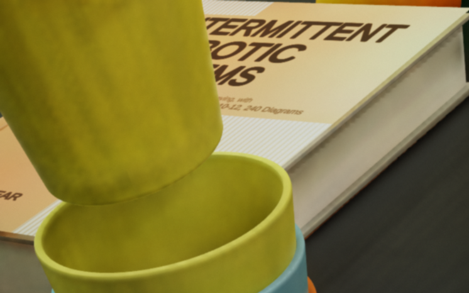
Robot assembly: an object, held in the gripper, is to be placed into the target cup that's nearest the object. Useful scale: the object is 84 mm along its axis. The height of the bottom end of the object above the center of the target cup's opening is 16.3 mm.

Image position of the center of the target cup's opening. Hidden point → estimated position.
[161, 209]
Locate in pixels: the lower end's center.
[135, 155]
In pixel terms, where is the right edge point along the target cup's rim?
[282, 177]
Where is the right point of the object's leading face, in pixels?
[223, 124]
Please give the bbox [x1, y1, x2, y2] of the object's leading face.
[47, 106, 224, 208]
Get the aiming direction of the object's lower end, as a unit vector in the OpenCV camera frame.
[0.28, 0.83, 0.47]
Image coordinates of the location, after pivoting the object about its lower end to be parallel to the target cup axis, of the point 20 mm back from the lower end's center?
[118, 94]
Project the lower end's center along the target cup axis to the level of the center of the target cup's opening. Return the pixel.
[148, 203]
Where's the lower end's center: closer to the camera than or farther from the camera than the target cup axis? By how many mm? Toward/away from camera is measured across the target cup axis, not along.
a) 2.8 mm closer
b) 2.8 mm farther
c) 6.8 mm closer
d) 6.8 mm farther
d
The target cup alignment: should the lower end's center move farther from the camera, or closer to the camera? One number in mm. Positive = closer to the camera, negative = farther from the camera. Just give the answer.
6.8
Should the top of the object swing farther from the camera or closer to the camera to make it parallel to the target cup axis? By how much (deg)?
5° farther
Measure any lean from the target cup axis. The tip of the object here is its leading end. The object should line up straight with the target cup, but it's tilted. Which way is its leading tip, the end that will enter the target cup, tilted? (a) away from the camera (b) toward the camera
a
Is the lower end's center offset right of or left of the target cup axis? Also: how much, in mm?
3.5 mm left
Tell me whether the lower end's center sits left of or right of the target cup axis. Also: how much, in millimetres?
3.5 mm left
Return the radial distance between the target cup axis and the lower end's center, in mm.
7.7
